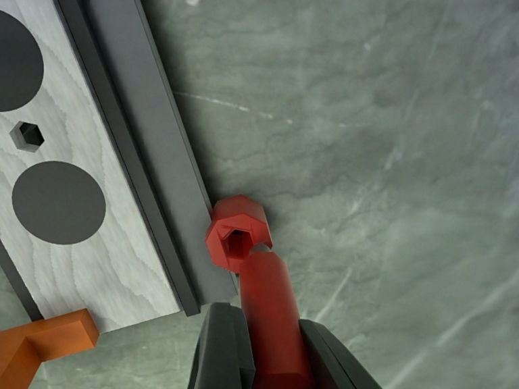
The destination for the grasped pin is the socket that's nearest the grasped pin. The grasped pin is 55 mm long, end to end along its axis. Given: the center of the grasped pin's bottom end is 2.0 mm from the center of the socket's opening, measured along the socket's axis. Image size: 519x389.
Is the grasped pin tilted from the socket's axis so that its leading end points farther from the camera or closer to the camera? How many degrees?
Closer, 0.5 deg
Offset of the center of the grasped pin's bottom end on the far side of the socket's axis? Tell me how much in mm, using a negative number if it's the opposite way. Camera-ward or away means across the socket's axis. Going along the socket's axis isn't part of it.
1.1
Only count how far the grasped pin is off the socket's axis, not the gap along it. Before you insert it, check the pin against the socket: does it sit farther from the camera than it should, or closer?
Farther
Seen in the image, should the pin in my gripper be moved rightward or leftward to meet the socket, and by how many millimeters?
Leftward, 5.4 mm
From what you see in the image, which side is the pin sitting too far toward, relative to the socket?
The right
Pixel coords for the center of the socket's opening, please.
[239, 244]
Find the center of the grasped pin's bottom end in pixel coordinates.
[259, 248]
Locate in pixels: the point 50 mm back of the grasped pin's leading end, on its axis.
[278, 379]
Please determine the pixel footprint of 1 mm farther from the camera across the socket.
3.2
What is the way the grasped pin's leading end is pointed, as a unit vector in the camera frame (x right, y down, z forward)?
[-0.07, -0.36, 0.93]
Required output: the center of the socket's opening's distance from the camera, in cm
13.1 cm
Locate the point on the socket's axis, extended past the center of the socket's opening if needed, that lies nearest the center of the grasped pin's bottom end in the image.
[239, 247]
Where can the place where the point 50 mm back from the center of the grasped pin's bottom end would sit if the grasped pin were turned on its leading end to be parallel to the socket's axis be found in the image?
[282, 376]
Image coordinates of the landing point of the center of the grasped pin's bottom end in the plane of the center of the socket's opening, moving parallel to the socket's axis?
[258, 245]
